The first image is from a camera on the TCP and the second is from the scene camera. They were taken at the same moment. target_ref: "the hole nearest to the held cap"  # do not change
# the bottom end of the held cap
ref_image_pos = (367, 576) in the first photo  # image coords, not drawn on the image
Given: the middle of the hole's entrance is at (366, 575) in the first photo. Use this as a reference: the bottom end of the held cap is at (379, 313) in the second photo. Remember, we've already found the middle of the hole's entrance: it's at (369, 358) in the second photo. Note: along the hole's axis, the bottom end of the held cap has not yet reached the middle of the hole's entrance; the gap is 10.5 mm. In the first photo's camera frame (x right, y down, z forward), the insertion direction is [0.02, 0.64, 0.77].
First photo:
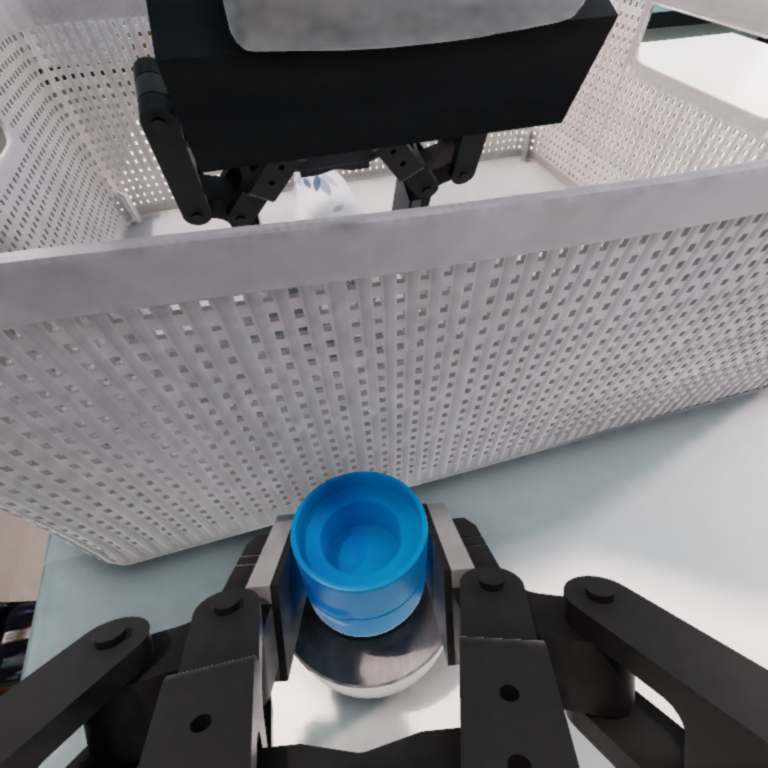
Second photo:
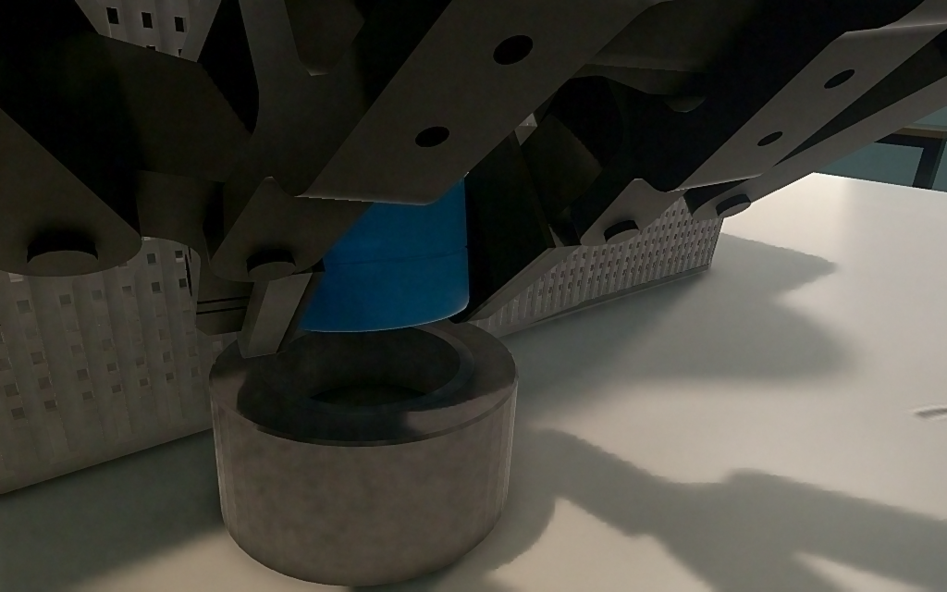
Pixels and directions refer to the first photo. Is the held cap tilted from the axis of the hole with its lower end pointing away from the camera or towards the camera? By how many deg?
Towards, 12.6°
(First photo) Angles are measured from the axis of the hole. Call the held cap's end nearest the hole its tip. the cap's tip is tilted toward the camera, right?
yes
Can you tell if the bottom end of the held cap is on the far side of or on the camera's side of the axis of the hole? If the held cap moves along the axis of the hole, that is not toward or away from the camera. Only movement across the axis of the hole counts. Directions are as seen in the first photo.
Camera's side
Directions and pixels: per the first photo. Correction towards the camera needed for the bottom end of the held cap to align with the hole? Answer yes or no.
No
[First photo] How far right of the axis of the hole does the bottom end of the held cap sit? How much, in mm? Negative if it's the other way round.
0.2
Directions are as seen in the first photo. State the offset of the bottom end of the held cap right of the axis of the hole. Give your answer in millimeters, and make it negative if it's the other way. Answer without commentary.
0.2
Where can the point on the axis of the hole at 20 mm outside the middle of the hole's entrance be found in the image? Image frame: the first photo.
(362, 552)
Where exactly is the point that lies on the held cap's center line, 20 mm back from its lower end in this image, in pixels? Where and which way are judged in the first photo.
(361, 534)
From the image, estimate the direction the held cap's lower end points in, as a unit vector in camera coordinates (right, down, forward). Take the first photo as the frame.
[0.05, 0.79, 0.61]
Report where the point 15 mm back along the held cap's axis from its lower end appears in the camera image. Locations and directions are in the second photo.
(372, 229)
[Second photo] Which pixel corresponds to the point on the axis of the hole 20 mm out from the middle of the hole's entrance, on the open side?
(370, 257)
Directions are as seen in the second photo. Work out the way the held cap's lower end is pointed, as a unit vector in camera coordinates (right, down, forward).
[0.06, 0.98, 0.17]
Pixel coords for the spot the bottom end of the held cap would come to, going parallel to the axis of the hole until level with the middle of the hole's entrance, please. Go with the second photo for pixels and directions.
(379, 365)
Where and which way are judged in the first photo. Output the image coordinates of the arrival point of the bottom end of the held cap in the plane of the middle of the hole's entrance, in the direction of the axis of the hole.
(368, 587)
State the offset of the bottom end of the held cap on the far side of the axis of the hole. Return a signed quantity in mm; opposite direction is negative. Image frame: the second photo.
-3.0
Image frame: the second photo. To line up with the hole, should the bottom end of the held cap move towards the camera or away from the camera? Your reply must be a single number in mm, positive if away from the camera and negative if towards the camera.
3.0
